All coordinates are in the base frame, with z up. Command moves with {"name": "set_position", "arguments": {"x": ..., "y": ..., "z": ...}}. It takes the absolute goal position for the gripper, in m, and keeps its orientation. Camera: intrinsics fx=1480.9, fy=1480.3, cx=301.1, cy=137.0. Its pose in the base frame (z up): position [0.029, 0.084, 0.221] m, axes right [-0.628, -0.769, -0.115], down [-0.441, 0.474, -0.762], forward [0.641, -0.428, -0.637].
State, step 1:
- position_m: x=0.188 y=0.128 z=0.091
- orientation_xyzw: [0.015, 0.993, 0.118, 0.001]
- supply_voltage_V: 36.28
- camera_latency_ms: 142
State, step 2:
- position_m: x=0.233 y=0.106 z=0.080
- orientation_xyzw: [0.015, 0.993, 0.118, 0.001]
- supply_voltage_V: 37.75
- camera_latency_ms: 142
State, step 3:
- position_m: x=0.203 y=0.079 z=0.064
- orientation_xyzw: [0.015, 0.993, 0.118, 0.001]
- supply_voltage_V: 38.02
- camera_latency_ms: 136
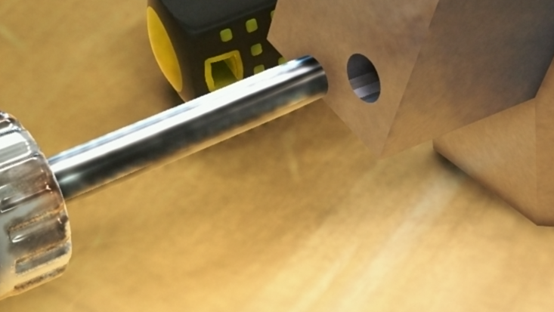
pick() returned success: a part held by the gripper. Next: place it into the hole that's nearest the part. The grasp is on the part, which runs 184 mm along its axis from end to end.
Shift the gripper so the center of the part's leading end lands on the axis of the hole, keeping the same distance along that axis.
{"name": "set_position", "arguments": {"x": 0.200, "y": 0.079, "z": 0.063}}
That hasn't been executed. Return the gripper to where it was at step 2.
{"name": "set_position", "arguments": {"x": 0.233, "y": 0.106, "z": 0.080}}
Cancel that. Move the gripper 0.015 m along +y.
{"name": "set_position", "arguments": {"x": 0.203, "y": 0.094, "z": 0.064}}
